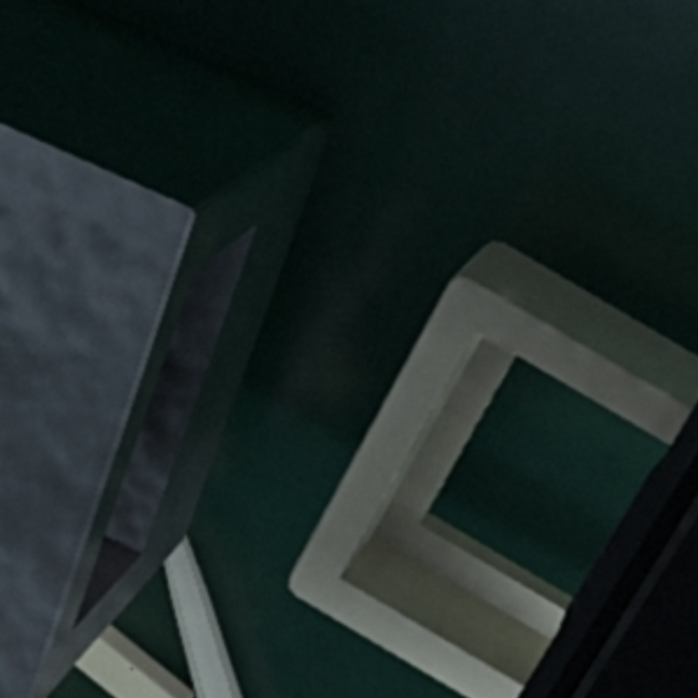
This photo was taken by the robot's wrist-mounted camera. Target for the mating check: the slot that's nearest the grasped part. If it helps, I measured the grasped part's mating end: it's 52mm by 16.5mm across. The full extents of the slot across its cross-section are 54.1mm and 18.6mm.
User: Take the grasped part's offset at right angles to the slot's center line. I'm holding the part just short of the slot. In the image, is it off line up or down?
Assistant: up
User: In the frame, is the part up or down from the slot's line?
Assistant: It's up from the line in the frame.
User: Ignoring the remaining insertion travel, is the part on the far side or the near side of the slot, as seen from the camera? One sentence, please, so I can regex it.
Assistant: It is on the far side.
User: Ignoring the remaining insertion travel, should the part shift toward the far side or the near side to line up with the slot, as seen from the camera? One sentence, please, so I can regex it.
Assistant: It should shift toward the near side.
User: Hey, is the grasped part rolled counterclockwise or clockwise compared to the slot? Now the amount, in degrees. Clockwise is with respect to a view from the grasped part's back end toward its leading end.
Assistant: 3° clockwise
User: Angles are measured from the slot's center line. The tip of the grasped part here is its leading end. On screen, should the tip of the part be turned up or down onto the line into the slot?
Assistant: down
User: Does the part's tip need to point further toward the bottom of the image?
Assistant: Yes
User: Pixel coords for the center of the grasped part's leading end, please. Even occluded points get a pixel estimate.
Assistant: [387, 410]
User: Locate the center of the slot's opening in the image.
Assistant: [165, 425]
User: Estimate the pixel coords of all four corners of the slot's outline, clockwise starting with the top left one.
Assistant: [193, 272], [258, 222], [141, 554], [71, 631]
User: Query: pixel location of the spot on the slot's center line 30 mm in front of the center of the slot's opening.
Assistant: [377, 520]
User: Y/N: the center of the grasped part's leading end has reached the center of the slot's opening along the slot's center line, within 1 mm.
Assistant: no
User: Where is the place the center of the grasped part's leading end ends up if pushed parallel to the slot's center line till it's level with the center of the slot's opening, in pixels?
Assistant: [221, 336]
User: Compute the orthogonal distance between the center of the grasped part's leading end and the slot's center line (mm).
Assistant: 13.9
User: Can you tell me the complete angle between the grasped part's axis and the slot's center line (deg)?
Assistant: 6
